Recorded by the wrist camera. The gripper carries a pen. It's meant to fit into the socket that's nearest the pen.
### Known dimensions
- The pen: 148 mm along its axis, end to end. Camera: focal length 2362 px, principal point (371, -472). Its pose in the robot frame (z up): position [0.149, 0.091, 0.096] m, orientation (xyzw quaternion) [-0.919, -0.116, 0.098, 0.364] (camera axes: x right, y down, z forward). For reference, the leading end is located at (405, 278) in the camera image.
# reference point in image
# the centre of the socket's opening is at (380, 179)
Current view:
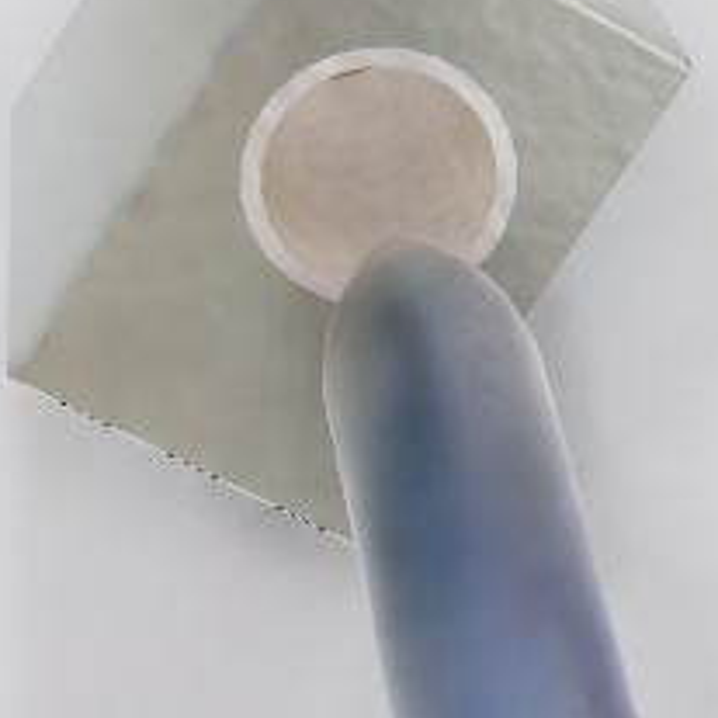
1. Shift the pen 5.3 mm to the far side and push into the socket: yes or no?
No. That move goes the wrong way. Move the pen 5.3 mm to the near side. Then guide it straight in.

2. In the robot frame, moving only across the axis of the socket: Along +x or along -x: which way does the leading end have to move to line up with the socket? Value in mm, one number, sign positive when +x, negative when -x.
-1.5

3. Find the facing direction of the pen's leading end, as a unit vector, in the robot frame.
[-0.40, 0.74, -0.54]

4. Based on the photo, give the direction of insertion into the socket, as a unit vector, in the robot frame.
[-0.42, 0.74, -0.53]

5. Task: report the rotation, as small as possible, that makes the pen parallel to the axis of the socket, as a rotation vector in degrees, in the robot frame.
[1, 1, 1]

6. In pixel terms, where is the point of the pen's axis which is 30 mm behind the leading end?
(480, 572)

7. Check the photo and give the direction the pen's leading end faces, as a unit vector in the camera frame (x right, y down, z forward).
[-0.12, -0.21, 0.97]

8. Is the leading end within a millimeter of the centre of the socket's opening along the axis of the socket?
no

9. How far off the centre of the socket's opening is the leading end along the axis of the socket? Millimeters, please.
3.5 mm

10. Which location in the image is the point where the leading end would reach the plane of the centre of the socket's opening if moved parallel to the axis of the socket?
(397, 249)
